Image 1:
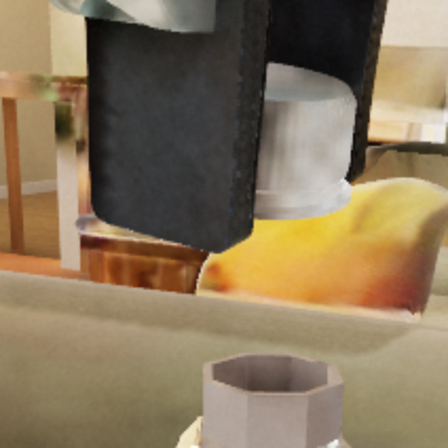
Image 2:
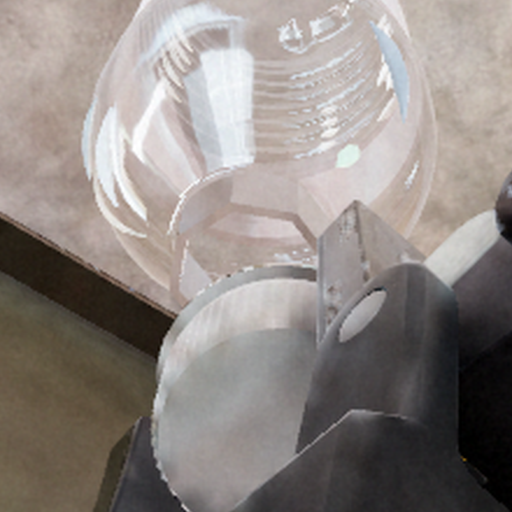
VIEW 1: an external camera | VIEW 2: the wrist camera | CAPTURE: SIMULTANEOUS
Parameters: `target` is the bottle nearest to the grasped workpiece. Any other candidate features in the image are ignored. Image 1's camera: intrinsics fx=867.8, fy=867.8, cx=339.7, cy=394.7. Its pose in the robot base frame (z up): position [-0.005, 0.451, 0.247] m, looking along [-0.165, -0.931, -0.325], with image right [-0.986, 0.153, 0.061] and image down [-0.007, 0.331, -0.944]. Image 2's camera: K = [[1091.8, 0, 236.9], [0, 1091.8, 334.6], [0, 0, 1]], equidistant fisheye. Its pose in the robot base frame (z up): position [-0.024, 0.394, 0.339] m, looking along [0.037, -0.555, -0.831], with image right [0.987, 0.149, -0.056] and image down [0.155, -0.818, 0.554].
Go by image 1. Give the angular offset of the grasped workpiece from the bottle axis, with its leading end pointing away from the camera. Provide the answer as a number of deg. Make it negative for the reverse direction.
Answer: 11
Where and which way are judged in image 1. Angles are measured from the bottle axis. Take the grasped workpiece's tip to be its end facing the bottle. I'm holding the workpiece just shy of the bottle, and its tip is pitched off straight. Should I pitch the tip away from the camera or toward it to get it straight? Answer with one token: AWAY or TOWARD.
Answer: TOWARD
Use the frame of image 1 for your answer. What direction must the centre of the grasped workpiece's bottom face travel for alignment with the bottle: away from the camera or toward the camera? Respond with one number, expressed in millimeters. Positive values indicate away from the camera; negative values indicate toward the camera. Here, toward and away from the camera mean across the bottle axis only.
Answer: 4.6
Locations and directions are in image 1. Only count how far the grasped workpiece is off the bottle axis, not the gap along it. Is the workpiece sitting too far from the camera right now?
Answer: No
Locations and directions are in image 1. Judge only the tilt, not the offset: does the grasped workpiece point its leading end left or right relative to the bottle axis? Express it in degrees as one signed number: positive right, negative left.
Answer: -3
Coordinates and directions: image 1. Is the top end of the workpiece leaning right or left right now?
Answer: Right
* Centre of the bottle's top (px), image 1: (272, 372)
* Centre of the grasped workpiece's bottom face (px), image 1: (249, 186)
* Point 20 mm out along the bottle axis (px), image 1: (277, 253)
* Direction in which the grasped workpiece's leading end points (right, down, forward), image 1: [-0.12, 0.86, 0.50]
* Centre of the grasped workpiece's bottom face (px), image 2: (284, 384)
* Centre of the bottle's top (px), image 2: (250, 276)
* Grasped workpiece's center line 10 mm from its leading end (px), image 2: (283, 421)
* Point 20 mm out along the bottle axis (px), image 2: (243, 355)
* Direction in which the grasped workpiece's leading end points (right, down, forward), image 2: [0.05, -0.37, 0.93]
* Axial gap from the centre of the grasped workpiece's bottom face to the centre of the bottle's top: 30.7 mm
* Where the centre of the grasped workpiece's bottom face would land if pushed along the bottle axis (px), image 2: (289, 256)
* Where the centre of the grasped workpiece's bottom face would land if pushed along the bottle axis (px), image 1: (244, 380)
